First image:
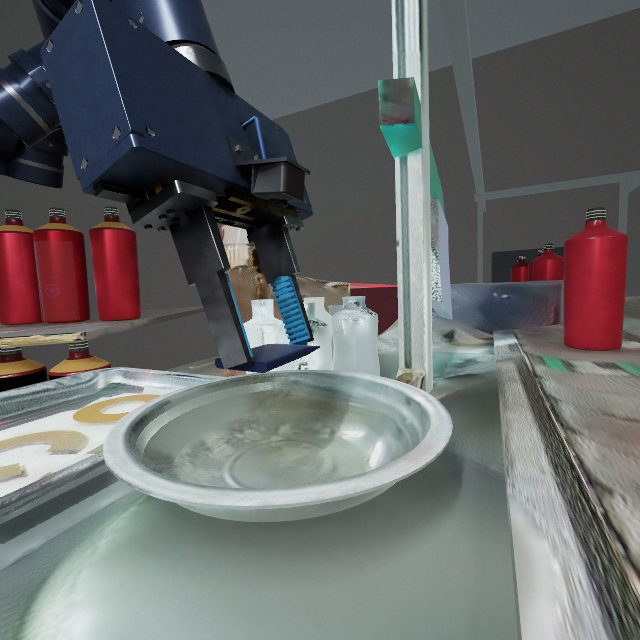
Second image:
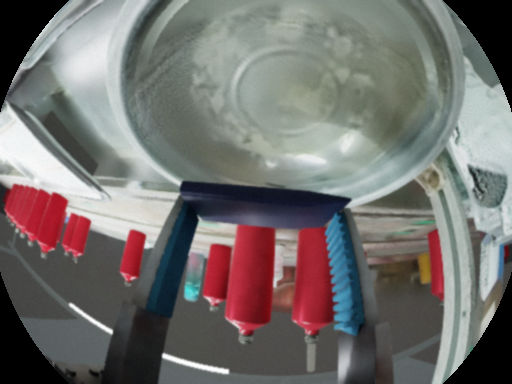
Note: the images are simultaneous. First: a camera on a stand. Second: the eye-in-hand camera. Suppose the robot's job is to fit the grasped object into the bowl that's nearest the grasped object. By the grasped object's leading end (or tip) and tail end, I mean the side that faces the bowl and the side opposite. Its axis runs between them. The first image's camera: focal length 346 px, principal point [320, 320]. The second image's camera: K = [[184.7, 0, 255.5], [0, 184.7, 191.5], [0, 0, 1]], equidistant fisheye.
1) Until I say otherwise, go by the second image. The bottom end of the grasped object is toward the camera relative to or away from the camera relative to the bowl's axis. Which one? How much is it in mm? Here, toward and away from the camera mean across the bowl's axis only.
toward, 3.0 mm
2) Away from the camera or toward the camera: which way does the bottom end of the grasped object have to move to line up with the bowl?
away
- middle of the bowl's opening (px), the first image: [287, 409]
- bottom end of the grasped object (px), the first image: [269, 359]
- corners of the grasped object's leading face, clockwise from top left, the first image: [215, 368], [272, 349], [315, 352], [266, 373]
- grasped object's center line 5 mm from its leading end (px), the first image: [269, 351]
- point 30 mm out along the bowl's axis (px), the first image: [285, 364]
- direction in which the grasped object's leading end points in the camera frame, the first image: [0.03, 0.99, 0.10]
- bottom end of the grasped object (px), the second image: [257, 203]
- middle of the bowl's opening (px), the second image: [287, 147]
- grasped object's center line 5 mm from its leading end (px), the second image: [256, 214]
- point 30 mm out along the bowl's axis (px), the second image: [288, 195]
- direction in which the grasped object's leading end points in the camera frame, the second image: [0.10, -0.89, 0.44]
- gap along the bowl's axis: 36.0 mm
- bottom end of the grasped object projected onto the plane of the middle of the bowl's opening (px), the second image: [263, 142]
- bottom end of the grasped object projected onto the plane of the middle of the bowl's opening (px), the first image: [272, 415]
